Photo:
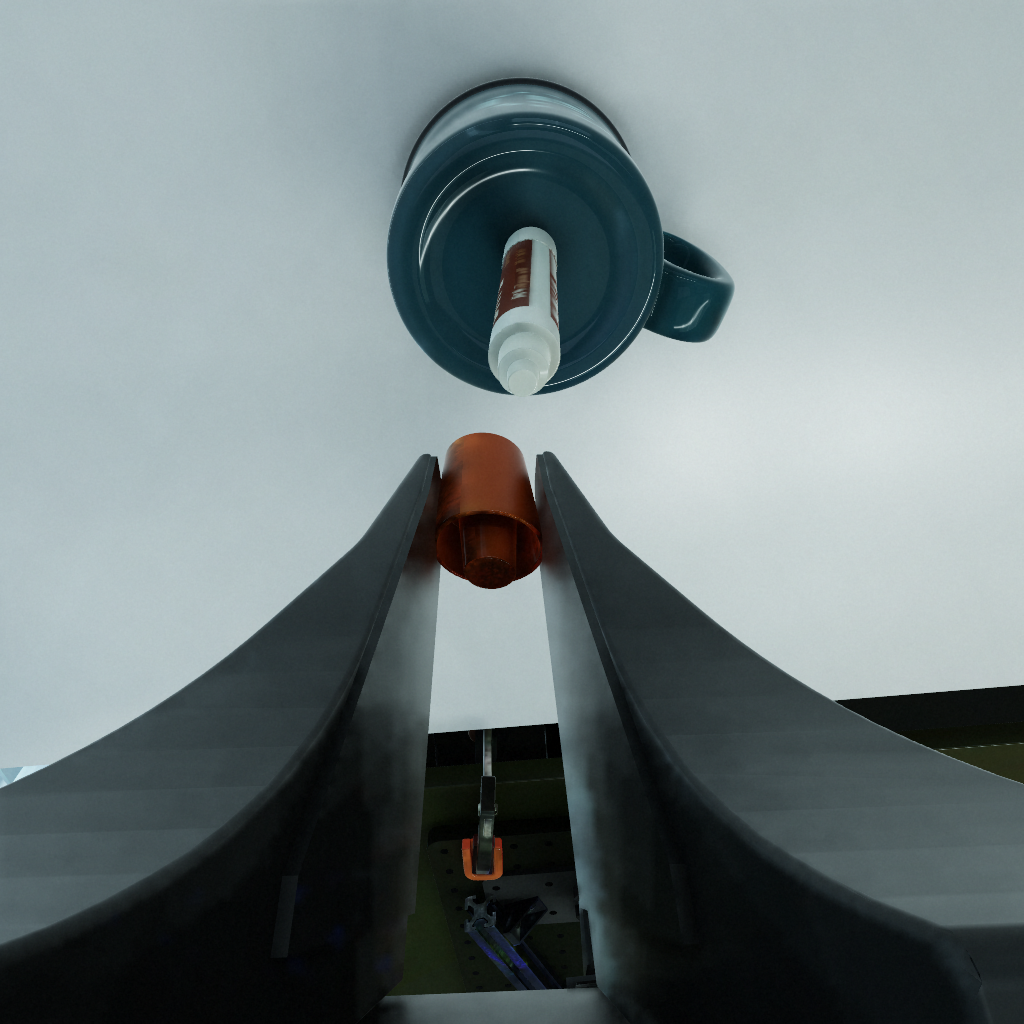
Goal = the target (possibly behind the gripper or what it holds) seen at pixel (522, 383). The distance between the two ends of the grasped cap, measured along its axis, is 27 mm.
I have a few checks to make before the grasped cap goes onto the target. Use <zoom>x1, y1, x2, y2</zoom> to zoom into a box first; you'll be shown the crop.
<zoom>310, 310, 630, 630</zoom>
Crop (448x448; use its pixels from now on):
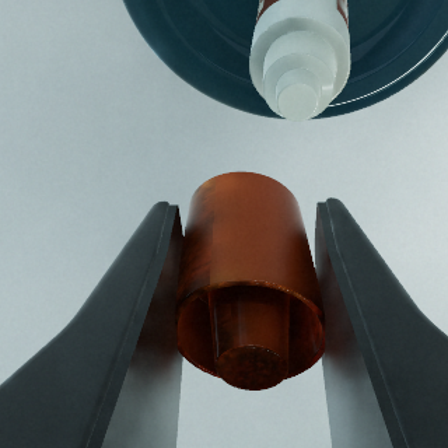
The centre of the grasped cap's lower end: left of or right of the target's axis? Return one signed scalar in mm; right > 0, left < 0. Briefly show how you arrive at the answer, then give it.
Leading end at (245, 212), target at (298, 103)
Gap along the axis ≈ 31.2 mm
Pushed straight on, it lands at (248, 114)
Its miss has a component of 49.8 px left
Scale that way ≈ 6.41 px/mm
Offset = 49.8 / 6.41 = 7.8 mm
=> -7.8
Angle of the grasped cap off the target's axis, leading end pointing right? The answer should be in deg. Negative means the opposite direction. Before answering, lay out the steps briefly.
Leading end at (245, 212)
20 mm back along its center line: (240, 327)
If it were straight, that would be at (242, 297)
The difference has a component of 3.3 px left
At about 8.53 px/mm, that's 3.3 / 8.53 = 0.4 mm
Its tail end leans asin(0.4 / 20) = 1° that way, so its leading end points right
=> 1
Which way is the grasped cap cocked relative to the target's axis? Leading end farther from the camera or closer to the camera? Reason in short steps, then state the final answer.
Leading end at (245, 212)
20 mm back along its center line: (240, 327)
If it were straight, that would be at (242, 297)
The difference has a component of 32.2 px farther from the camera
At about 7.0 px/mm, that's 32.2 / 7.0 = 4.6 mm
Its tail end leans asin(4.6 / 20) = 13° that way, so its leading end points closer to the camera
=> Closer
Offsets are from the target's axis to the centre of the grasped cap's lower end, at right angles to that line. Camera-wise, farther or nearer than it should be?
Farther
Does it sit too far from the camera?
Yes.
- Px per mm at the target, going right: 6.4
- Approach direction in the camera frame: [-0.01, -0.55, 0.84]
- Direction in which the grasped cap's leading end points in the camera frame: [0.00, -0.73, 0.69]
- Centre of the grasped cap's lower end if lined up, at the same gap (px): (304, 200)
